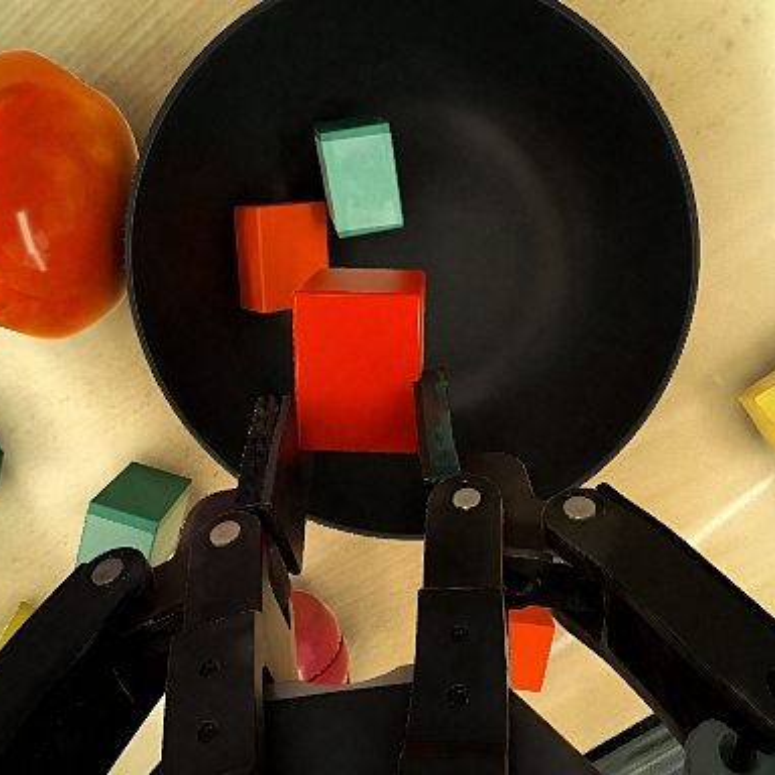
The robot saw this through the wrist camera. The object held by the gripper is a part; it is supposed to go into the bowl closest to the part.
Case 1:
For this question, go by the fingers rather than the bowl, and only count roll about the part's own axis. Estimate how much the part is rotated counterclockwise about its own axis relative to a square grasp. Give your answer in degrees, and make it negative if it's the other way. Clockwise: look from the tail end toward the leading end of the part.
-10
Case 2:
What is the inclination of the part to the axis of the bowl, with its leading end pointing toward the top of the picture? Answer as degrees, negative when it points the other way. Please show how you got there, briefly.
Leading end at (371, 336)
30 mm back along its center line: (361, 367)
If it were straight, that would be at (359, 365)
The difference has a component of 1.6 px toward the bottom of the picture
At about 4.3 px/mm, that's 1.6 / 4.3 = 0.4 mm
Its tail end leans asin(0.4 / 30) = 1° that way, so its leading end points toward the top of the picture
So: 1
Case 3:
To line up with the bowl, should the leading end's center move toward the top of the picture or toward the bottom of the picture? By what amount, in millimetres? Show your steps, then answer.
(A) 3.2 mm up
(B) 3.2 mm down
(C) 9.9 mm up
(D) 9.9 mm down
Leading end at (371, 336), bowl at (410, 284)
Gap along the axis ≈ 26.8 mm
Pushed straight in, it lands at (379, 316)
Its miss has a component of 32.8 px toward the bottom of the picture
Scale that way ≈ 3.31 px/mm
Offset = 32.8 / 3.31 = 9.9 mm
So: C
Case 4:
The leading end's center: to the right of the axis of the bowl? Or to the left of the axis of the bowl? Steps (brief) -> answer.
Leading end at (371, 336), bowl at (410, 284)
Gap along the axis ≈ 26.8 mm
Pushed straight in, it lands at (379, 316)
Its miss has a component of 31.1 px left
Scale that way ≈ 3.33 px/mm
Offset = 31.1 / 3.33 = 9.3 mm
So: Left
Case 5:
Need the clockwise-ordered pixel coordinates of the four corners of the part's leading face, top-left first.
(318, 266), (425, 269), (421, 402), (321, 399)
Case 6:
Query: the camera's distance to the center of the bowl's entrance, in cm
21.2 cm
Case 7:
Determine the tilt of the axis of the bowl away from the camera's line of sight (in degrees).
9
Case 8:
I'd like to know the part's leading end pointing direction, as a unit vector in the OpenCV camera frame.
[0.01, -0.30, 0.95]
